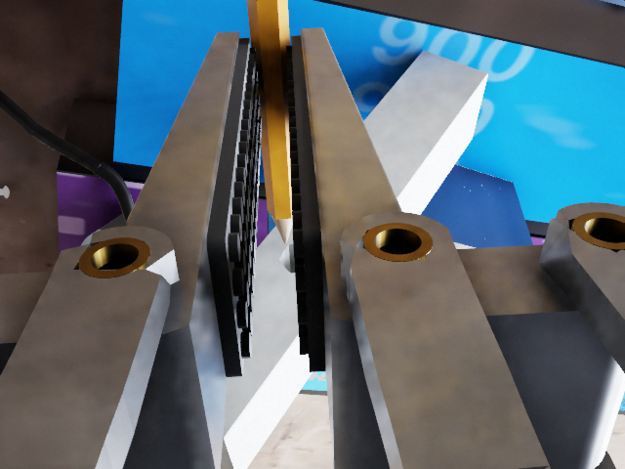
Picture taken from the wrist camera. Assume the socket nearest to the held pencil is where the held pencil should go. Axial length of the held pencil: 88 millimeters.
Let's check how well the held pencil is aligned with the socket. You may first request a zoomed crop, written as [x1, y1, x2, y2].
[220, 150, 350, 280]
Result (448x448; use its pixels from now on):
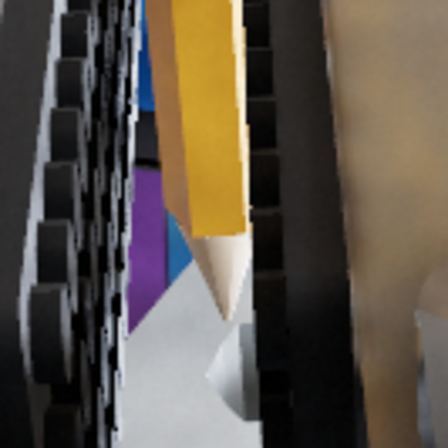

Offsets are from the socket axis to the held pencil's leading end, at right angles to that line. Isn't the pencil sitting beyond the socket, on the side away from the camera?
Yes

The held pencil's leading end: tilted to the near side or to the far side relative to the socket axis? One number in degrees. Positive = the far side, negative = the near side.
-6.8

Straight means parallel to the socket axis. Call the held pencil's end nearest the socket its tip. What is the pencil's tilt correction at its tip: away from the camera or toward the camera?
The tip needs 6.8° away from the camera.

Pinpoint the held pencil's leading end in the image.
x=227, y=319

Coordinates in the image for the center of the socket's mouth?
x=275, y=370

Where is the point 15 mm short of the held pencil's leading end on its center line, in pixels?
x=215, y=172

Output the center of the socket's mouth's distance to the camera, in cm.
16.8 cm

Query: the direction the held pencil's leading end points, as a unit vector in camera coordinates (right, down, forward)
[0.02, 0.69, 0.72]

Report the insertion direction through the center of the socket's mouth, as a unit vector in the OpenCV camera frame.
[0.01, 0.60, 0.80]

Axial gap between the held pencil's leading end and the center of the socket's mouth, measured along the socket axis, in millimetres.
2.1 mm

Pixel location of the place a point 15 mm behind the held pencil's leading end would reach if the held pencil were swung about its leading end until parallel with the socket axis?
x=216, y=191

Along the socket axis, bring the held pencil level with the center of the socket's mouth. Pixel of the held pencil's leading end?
x=228, y=335
